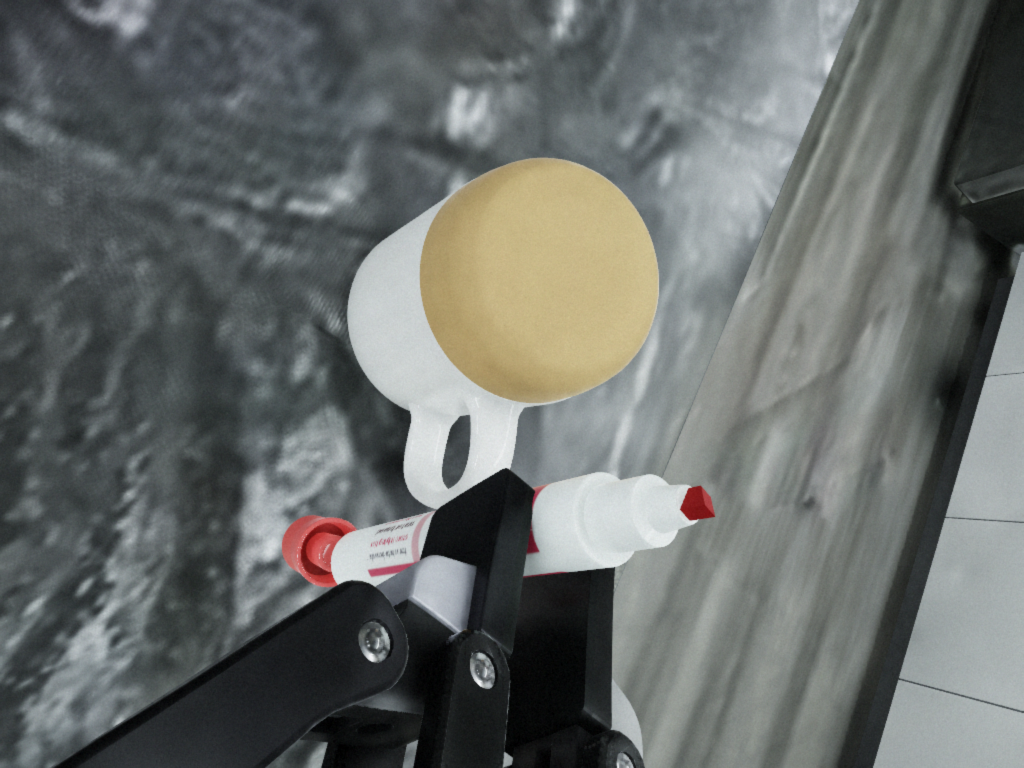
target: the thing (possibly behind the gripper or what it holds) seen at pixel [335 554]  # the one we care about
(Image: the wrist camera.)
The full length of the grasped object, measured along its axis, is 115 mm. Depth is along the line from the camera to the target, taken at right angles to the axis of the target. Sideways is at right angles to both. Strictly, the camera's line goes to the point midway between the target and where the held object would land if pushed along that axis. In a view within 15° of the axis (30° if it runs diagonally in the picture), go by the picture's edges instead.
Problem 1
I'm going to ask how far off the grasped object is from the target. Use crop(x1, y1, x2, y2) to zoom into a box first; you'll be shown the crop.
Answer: crop(290, 470, 440, 620)
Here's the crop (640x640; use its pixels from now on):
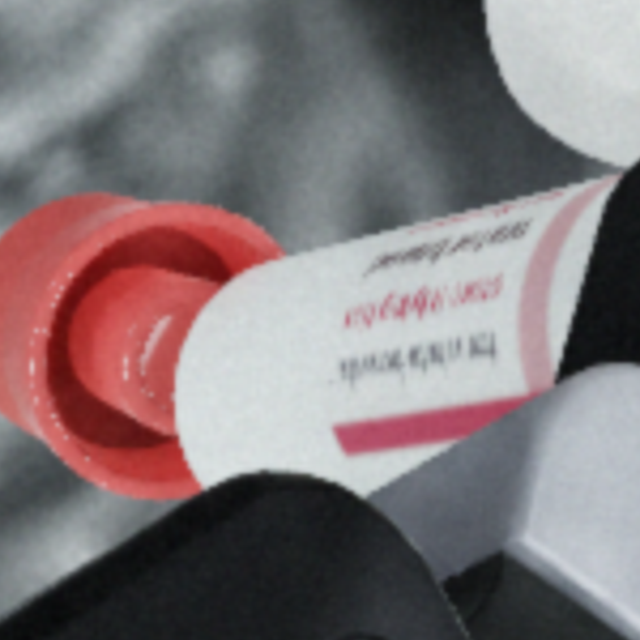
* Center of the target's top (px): (195, 359)
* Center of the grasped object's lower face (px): (294, 396)
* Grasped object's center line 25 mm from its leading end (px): (506, 358)
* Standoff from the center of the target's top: 4 mm
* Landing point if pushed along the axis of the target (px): (274, 388)
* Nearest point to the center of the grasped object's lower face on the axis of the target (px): (214, 367)
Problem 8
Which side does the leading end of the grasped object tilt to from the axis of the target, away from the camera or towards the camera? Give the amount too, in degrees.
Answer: Towards, 6°
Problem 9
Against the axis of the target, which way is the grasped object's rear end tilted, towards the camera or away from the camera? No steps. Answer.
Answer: Away
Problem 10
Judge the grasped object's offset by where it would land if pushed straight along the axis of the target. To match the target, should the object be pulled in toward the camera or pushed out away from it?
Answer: Pulled in
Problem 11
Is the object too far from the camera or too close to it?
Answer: Too far from the camera, by 6 mm.
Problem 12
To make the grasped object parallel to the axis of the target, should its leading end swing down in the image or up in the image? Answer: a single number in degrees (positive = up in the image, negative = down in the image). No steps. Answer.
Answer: 14
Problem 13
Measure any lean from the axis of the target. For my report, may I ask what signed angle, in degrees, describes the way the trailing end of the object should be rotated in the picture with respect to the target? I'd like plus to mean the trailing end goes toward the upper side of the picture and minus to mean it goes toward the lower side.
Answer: -14°
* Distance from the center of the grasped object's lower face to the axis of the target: 6 mm
